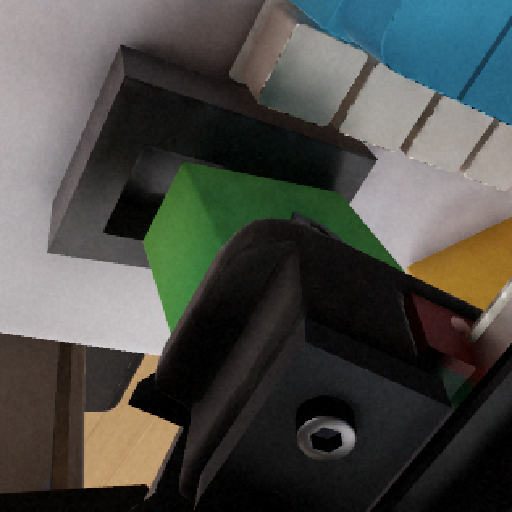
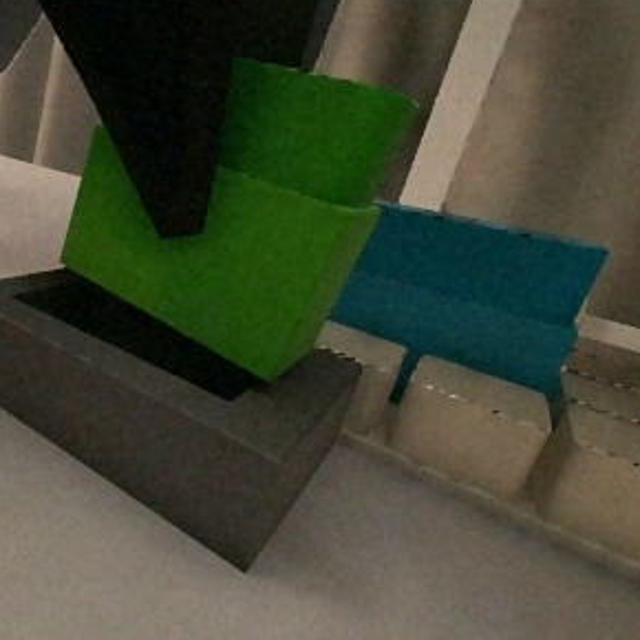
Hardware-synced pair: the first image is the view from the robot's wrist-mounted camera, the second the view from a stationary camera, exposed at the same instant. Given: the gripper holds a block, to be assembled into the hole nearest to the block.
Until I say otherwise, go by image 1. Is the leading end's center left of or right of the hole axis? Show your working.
Leading end at (249, 215), hole at (219, 211)
Gap along the axis ≈ 7.5 mm
Pushed straight in, it lands at (243, 200)
Its miss has a component of 26.6 px right
Scale that way ≈ 3.06 px/mm
Offset = 26.6 / 3.06 = 8.7 mm
Answer: Right

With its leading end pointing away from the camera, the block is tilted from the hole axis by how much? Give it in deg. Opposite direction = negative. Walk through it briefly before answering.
Leading end at (249, 215)
10 mm back along its center line: (261, 236)
If it were straight, that would be at (258, 236)
The difference has a component of 1.9 px farther from the camera
At about 2.39 px/mm, that's 1.9 / 2.39 = 0.8 mm
Its tail end leans asin(0.8 / 10) = 5° that way, so its leading end points closer to the camera
Answer: -5
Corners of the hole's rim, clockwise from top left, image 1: (144, 144), (321, 192), (278, 264), (102, 233)
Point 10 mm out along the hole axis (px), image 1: (225, 231)
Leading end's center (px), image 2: (178, 304)
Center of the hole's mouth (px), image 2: (140, 326)
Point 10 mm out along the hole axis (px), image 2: (148, 291)
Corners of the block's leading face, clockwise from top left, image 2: (57, 262), (119, 252), (311, 350), (269, 383)
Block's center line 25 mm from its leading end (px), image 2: (213, 213)
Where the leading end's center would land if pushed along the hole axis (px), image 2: (172, 330)

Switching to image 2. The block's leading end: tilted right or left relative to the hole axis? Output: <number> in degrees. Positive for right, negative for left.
-6

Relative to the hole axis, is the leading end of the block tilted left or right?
Left

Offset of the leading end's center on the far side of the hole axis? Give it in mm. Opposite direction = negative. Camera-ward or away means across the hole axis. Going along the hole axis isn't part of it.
2.7

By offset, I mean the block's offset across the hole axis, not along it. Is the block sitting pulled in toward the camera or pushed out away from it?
Pushed out away from the camera, 2.7 mm.
